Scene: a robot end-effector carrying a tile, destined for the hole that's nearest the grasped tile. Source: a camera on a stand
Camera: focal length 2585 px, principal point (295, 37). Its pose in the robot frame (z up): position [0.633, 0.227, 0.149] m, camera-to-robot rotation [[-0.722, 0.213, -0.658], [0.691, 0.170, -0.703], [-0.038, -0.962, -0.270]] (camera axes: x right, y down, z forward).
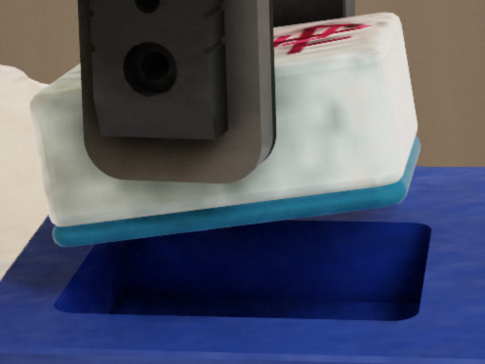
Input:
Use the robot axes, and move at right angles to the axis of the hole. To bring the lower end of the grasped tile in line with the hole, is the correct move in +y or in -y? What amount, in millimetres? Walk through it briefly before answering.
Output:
Move right ≈ 0.2 mm, along [-0.74, 0.67, 0.00]
Move away from the camera ≈ -0.5 mm, along [-0.67, -0.74, 0.00]
y: 0.2 × 0.67 + -0.5 × -0.74 = 0.5 mm
Final answer: 0.5 mm +y
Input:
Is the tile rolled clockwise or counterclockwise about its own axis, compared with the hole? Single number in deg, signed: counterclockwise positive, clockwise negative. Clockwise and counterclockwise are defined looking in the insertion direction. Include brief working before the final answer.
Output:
Across its leading end, its midline runs from (83, 220) to (420, 176)
Matched to the hole, that would run from (83, 219) to (420, 176)
So it's rolled about 0°
Final answer: 0
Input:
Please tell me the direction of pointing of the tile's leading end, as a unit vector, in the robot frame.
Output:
[0.00, 0.18, -0.98]
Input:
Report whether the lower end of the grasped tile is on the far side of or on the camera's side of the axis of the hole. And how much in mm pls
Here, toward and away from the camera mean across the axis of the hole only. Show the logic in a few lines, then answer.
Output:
Leading end at (249, 198), hole at (254, 266)
Gap along the axis ≈ 9.0 mm
Pushed straight in, it lands at (252, 264)
Its miss has a component of 1.4 px away from the camera
Scale that way ≈ 2.77 px/mm
Offset = 1.4 / 2.77 = 0.5 mm
Final answer: 0.5 mm to the far side
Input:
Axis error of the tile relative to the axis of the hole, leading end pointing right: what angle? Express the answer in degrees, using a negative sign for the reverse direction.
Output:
7
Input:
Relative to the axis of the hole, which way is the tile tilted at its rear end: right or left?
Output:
Left
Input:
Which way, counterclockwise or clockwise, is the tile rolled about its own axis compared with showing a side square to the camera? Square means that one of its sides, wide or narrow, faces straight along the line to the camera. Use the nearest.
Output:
Clockwise
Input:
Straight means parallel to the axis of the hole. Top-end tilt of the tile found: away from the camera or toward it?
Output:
The top end is tilted 8° away from the camera.
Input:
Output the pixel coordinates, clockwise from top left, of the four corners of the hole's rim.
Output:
(112, 216), (444, 222), (414, 321), (48, 312)
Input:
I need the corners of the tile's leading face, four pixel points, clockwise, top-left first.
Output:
(49, 251), (112, 191), (435, 149), (404, 207)
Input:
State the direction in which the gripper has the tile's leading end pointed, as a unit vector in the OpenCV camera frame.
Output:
[0.16, 0.98, 0.14]
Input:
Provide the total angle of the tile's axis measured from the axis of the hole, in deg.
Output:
11
